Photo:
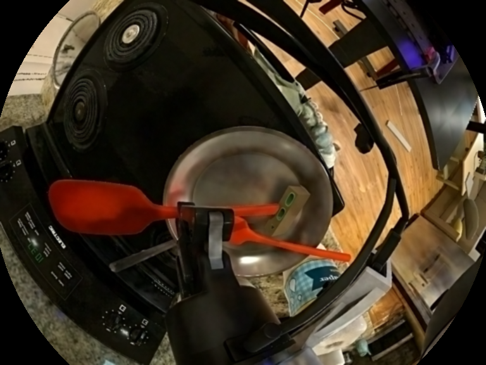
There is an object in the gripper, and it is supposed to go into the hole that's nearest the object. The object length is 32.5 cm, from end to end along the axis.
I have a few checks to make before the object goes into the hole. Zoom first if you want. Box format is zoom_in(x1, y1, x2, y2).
zoom_in(210, 180, 310, 280)
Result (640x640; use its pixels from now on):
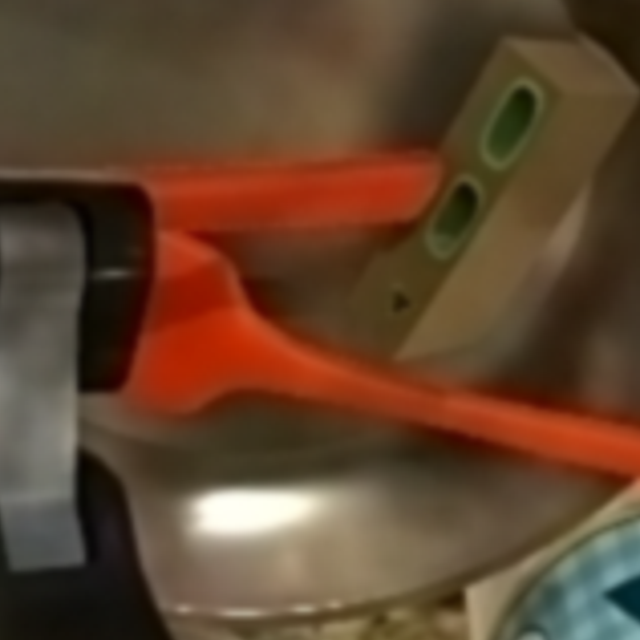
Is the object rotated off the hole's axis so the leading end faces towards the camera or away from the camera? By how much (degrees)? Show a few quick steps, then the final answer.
If it were straight, the object would be seen about 41° from end-on
It's seen about 45° from end-on
Its back end leans 45 - 41 = 4° away from the camera, so its leading end points towards the camera
So: towards, 4 deg
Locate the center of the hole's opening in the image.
[453, 217]
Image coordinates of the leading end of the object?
[430, 185]
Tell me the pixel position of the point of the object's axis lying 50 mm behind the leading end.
[278, 194]
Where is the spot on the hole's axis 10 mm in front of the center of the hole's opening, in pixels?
[429, 220]
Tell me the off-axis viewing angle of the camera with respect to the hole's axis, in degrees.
40 deg
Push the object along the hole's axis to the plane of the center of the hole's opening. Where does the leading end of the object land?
[452, 183]
